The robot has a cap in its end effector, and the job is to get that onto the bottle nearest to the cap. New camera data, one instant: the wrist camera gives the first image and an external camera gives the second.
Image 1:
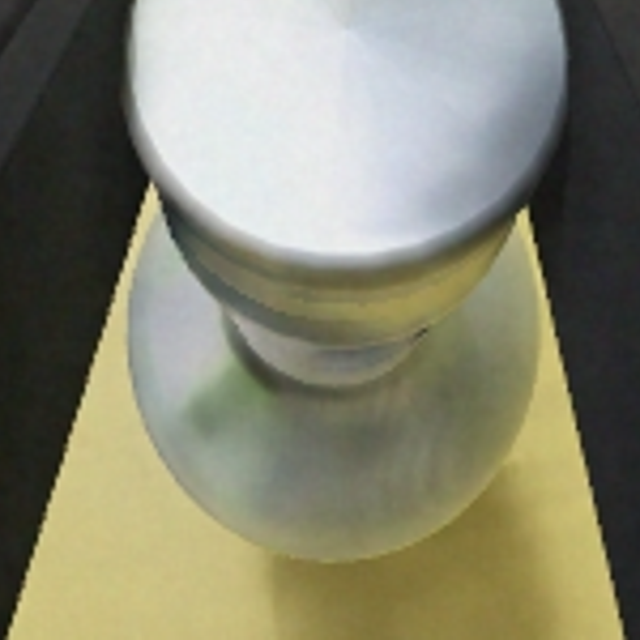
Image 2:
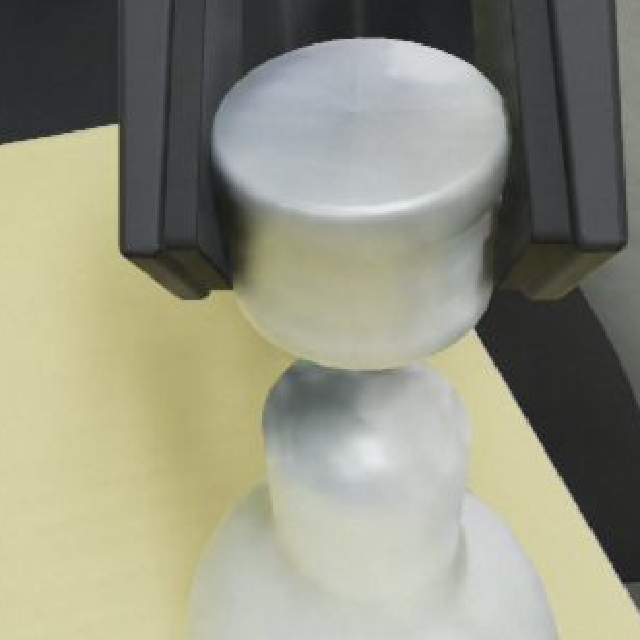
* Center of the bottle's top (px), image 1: (334,225)
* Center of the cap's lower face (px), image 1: (339,156)
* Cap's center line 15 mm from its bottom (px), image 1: (344,78)
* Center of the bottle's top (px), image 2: (363,418)
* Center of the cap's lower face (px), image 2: (358,271)
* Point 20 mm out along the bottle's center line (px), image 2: (362,310)
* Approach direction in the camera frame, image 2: [0.13, 0.80, 0.58]
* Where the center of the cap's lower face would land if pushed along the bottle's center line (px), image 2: (360,417)
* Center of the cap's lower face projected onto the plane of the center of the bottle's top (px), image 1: (338,226)

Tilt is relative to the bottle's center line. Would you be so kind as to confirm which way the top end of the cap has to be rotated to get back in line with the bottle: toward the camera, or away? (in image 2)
Away

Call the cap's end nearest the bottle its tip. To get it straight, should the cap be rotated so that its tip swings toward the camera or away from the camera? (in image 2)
Toward the camera

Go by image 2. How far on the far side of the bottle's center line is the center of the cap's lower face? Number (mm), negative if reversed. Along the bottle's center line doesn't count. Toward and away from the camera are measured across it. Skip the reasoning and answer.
0.1

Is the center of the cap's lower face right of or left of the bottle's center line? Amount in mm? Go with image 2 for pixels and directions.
0.4 mm left

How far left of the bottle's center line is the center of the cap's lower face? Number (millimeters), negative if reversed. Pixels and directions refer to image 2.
0.4

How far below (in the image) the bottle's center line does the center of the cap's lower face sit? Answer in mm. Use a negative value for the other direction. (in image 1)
0.1
